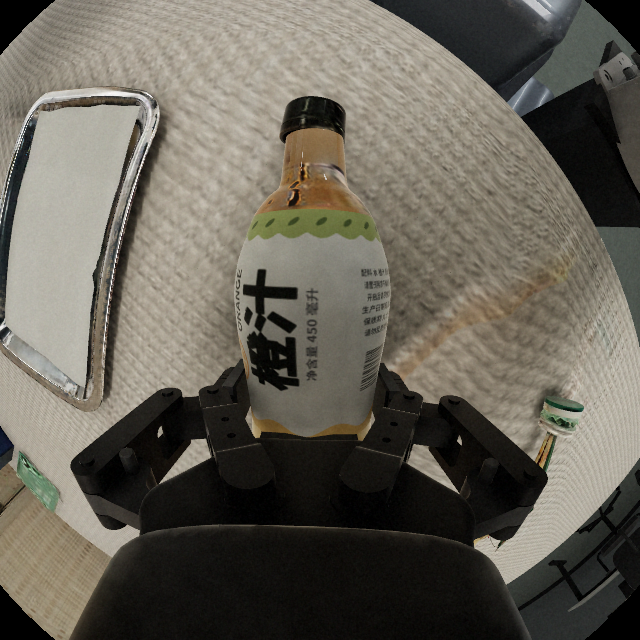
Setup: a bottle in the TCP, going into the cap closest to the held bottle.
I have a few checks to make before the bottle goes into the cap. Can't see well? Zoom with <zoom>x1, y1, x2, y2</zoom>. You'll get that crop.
<zoom>130, 0, 470, 340</zoom>
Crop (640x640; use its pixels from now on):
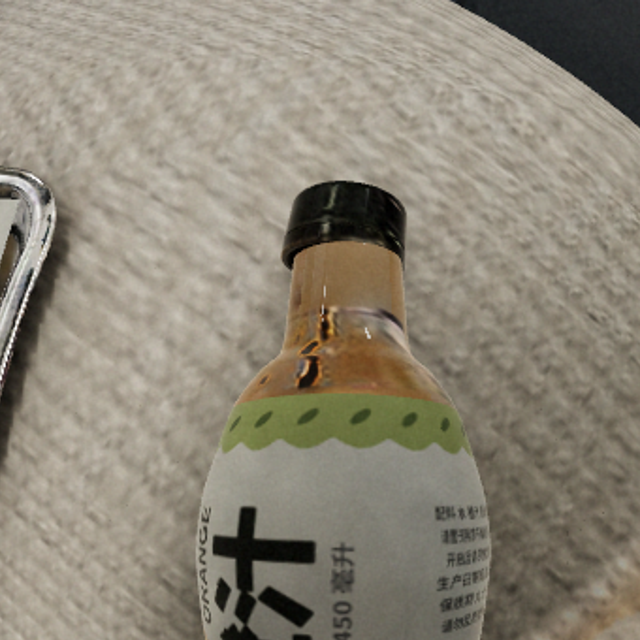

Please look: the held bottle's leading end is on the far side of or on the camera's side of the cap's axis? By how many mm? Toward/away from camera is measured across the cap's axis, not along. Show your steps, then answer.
Leading end at [347, 262], cap at [342, 265]
Gap along the axis ≈ 2.0 mm
Pushed straight in, it lands at [348, 255]
Its miss has a component of 10.2 px towards the camera
Scale that way ≈ 1.45 px/mm
Offset = 10.2 / 1.45 = 7.0 mm
So: 7.0 mm to the camera's side

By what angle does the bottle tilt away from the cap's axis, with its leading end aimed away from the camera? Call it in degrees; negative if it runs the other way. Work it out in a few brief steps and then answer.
If it were straight, the bottle would be seen about 68° from end-on
It's seen about 67° from end-on
Its rear end leans 68 - 67 = 1° towards the camera, so its leading end points away from the camera
So: 1

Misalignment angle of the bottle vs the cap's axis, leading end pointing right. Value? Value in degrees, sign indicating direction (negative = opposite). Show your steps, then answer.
Leading end at [347, 262]
50 mm back along its center line: [344, 460]
If it were straight, that would be at [324, 459]
The difference has a component of 20.2 px right
At about 4.24 px/mm, that's 20.2 / 4.24 = 4.8 mm
Its rear end leans asin(4.8 / 50) = 6° that way, so its leading end points left
So: -6
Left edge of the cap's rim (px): [286, 260]
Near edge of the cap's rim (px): [344, 243]
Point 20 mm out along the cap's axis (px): [333, 336]
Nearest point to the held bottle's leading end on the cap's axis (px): [341, 272]
